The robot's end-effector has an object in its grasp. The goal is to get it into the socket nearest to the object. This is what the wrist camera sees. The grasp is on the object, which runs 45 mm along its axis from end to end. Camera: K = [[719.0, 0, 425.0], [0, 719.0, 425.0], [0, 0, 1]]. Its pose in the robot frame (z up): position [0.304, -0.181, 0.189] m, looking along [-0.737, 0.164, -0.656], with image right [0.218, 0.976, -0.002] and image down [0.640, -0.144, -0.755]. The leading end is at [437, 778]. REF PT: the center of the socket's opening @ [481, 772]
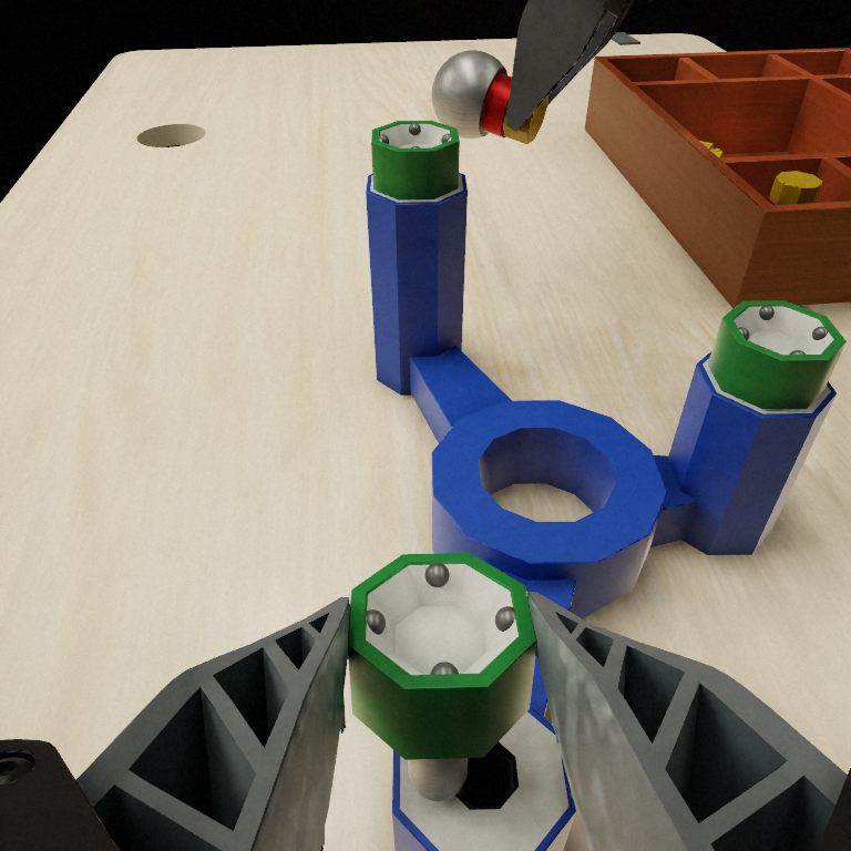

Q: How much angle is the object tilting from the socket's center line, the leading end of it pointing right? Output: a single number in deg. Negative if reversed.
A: 1
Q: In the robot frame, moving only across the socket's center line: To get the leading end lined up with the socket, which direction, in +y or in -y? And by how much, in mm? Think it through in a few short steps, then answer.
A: Move right ≈ 8.7 mm, along [0.32, 0.95, 0.00]
Move away from the camera ≈ 3.5 mm, along [-0.95, 0.32, 0.00]
y: 8.7 × 0.95 + 3.5 × 0.32 = 9.4 mm
Answer: +y, 9.4 mm
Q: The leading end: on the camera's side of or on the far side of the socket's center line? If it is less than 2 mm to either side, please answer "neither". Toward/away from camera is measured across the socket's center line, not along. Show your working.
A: Leading end at [437, 778], socket at [481, 772]
Gap along the axis ≈ 3.0 mm
Pushed straight in, it lands at [437, 785]
Its miss has a component of 17.9 px towards the camera
Scale that way ≈ 5.1 px/mm
Offset = 17.9 / 5.1 = 3.5 mm
Answer: camera's side
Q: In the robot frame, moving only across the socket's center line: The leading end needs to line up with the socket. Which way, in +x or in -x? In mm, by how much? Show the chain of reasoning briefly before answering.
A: Move right ≈ 8.7 mm, along [0.32, 0.95, 0.00]
Move away from the camera ≈ 3.5 mm, along [-0.95, 0.32, 0.00]
x: 8.7 × 0.32 + 3.5 × -0.95 = -0.5 mm
Answer: -x, 0.5 mm
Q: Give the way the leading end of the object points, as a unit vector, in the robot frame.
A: [0.17, -0.04, -0.98]
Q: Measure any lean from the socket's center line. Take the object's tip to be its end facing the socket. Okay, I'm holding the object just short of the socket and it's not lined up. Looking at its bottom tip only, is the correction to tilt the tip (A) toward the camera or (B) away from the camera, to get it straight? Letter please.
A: B
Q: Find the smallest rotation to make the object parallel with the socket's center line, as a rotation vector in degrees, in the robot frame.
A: [3, 10, 0]
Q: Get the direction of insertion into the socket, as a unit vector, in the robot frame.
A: [0.00, 0.00, -1.00]
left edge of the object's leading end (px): [411, 776]
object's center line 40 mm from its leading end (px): [440, 634]
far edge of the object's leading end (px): [439, 754]
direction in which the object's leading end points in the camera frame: [0.00, 0.86, 0.51]
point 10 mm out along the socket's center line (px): [484, 749]
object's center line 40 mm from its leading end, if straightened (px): [439, 671]
